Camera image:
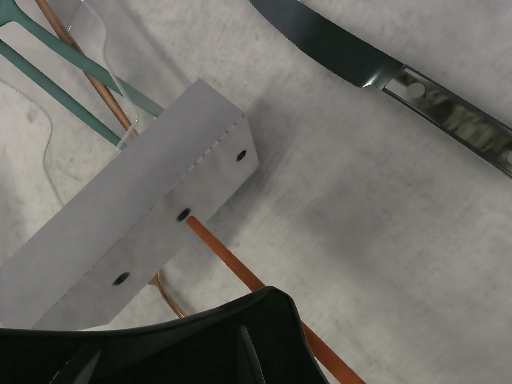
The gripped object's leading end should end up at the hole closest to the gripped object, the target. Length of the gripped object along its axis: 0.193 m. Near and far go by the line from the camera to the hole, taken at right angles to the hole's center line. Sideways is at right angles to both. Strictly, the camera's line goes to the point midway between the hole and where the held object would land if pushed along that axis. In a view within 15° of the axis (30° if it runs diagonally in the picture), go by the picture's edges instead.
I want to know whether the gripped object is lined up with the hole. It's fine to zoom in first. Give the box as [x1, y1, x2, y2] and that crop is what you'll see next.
[140, 190, 240, 290]
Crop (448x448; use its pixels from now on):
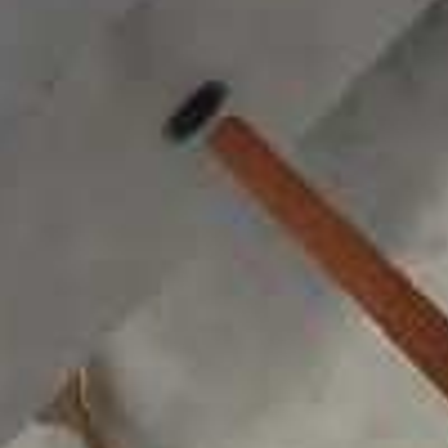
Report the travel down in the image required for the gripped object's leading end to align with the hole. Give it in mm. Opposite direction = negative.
1
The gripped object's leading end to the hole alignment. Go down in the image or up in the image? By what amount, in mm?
down, 1 mm
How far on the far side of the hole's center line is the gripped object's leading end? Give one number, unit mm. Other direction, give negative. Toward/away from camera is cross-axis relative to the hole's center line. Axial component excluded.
-3
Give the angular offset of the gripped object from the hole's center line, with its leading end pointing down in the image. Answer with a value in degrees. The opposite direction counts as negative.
-1
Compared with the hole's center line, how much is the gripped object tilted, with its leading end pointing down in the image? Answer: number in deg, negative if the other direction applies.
-1
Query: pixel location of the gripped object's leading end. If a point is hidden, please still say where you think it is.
(220, 128)
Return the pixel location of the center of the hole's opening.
(195, 112)
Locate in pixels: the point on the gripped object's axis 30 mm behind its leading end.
(417, 325)
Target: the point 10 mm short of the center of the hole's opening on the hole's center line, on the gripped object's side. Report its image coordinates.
(257, 173)
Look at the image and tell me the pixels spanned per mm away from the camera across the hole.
3.6
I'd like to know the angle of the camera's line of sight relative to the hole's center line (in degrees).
67°
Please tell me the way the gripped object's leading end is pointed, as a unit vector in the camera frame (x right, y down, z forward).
[-0.72, -0.63, 0.29]
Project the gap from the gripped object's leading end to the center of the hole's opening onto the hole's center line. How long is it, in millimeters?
4 mm
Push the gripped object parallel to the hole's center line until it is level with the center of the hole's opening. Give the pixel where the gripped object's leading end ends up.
(193, 101)
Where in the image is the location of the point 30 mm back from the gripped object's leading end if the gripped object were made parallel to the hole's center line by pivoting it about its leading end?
(419, 324)
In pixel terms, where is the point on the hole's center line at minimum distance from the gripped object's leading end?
(222, 138)
